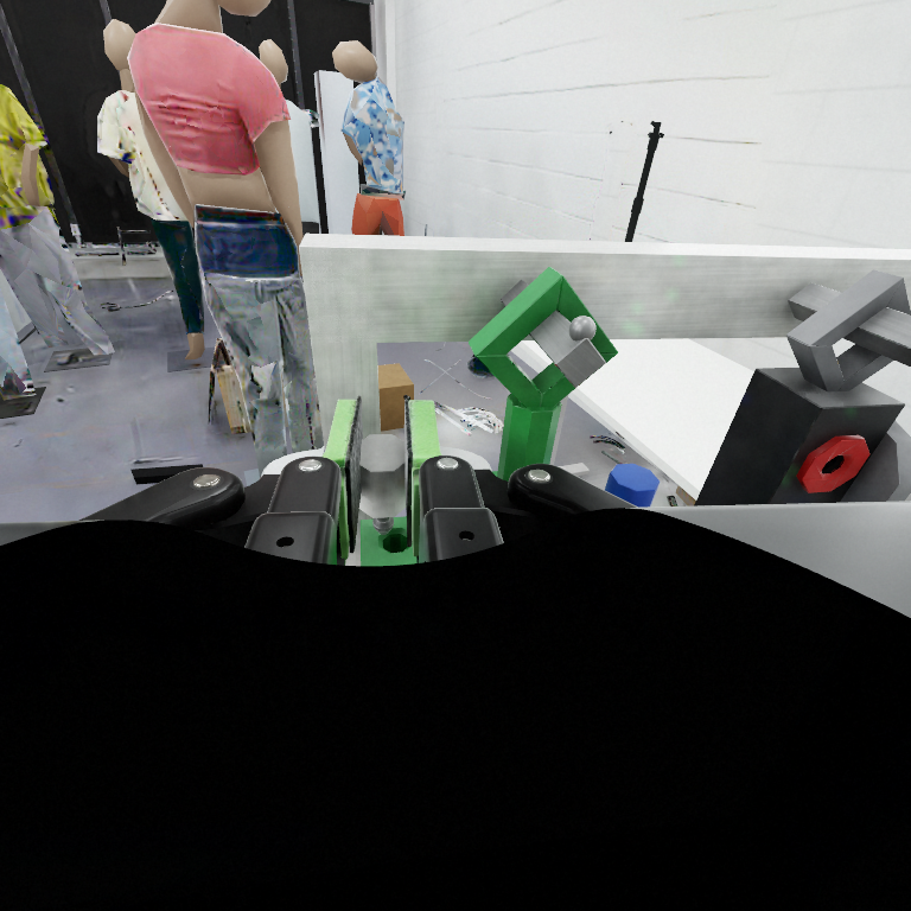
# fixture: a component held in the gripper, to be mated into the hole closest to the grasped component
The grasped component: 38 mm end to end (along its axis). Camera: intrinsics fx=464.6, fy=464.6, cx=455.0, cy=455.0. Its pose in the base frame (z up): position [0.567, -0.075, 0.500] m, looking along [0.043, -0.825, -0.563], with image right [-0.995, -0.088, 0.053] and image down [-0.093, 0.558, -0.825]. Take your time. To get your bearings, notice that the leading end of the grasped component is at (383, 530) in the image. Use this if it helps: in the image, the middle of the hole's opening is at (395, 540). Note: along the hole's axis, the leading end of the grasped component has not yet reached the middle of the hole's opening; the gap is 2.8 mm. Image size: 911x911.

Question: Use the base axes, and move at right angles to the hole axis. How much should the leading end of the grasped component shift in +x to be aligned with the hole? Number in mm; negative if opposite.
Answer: -4
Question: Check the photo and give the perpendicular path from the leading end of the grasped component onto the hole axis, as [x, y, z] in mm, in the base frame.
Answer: [-4.4, 0.9, 0.0]
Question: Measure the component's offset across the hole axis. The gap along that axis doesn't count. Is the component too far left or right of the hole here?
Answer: left
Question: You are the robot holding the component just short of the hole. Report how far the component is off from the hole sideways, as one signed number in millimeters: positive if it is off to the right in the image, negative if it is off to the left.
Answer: -4 mm
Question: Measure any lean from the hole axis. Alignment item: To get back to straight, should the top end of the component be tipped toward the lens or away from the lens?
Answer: The top end should be tipped 10° away from the lens.
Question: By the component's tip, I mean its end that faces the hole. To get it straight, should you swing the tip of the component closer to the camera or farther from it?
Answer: closer
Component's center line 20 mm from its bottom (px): (382, 492)
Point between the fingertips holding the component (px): (382, 436)
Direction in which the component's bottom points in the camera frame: [-0.09, 0.71, 0.69]
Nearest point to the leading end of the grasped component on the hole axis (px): (395, 534)
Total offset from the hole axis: 4 mm
